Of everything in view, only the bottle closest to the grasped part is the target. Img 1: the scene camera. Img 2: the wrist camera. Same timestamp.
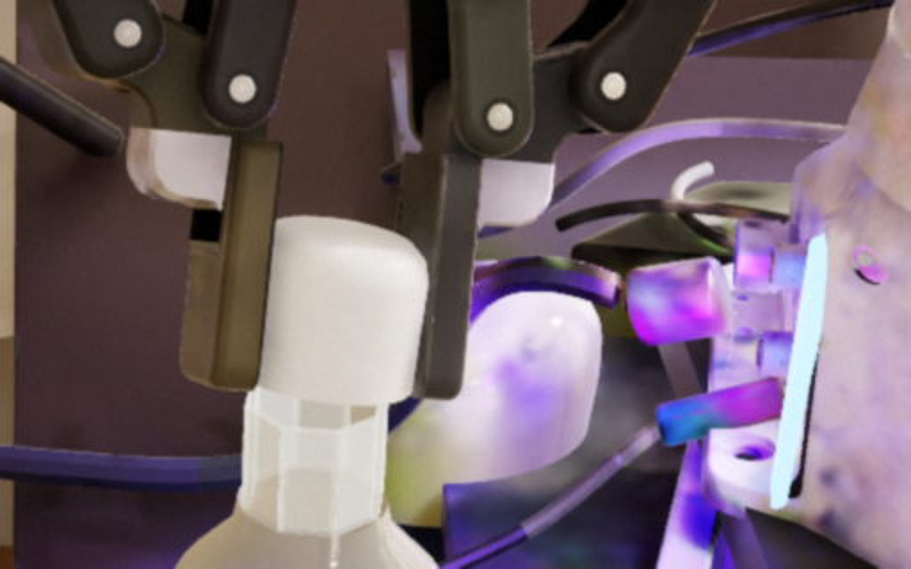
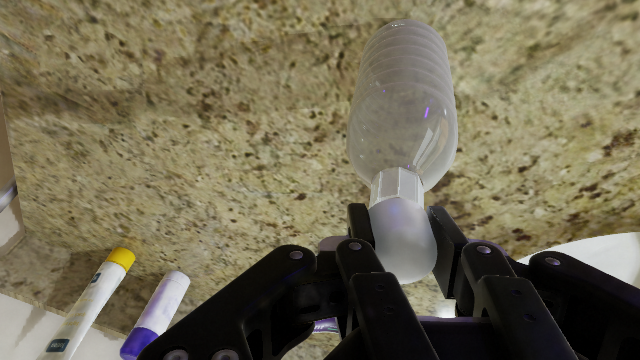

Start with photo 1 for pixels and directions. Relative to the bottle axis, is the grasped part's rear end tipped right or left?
Right

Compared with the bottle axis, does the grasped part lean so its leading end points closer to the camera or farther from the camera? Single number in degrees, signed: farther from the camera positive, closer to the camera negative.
-12

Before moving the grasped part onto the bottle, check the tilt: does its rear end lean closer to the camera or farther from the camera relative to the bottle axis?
Farther

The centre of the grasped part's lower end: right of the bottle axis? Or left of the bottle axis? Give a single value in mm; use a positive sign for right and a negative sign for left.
0.4

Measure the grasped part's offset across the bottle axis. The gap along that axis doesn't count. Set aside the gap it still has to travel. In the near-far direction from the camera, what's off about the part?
It's too near the camera.
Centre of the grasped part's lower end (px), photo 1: (320, 376)
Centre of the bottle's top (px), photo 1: (317, 398)
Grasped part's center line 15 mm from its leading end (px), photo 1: (335, 284)
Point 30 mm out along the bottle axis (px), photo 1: (323, 223)
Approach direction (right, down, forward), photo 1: [-0.05, 0.90, 0.44]
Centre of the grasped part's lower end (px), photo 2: (394, 225)
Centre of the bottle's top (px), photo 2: (395, 214)
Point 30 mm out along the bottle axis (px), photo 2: (392, 271)
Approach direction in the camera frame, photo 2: [0.18, -0.64, 0.74]
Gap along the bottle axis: 4.8 mm
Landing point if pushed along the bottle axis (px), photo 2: (394, 217)
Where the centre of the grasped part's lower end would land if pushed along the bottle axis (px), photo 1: (319, 404)

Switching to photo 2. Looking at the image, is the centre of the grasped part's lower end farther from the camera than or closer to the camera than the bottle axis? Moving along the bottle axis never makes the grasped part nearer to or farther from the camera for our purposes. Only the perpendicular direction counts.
Farther

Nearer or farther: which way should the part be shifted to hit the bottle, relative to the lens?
Nearer
